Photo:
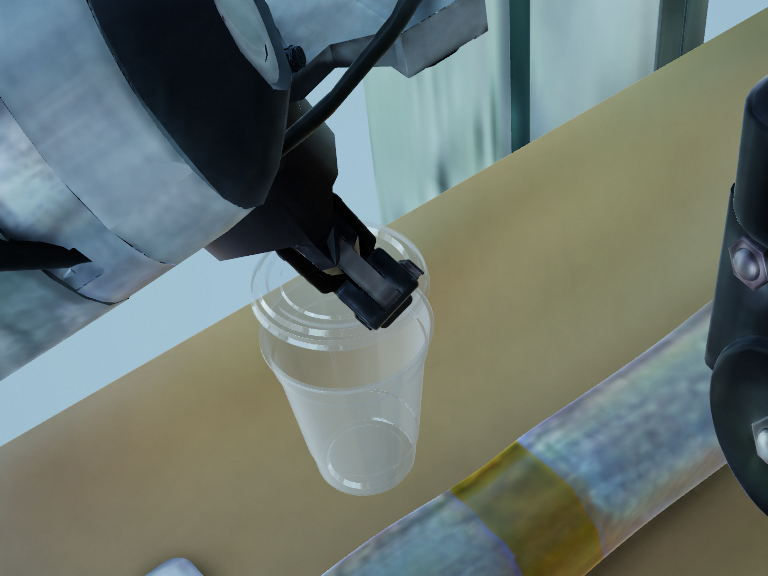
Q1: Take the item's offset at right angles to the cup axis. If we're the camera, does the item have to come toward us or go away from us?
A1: toward us
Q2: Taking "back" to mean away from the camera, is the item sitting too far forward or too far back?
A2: too far back
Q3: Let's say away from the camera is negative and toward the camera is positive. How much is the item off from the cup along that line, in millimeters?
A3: -26 mm
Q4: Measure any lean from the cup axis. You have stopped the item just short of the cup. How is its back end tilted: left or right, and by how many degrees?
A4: Right, 2°
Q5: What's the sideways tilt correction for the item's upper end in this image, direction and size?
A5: Left, 2°
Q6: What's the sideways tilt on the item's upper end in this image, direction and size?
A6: Right, 2°
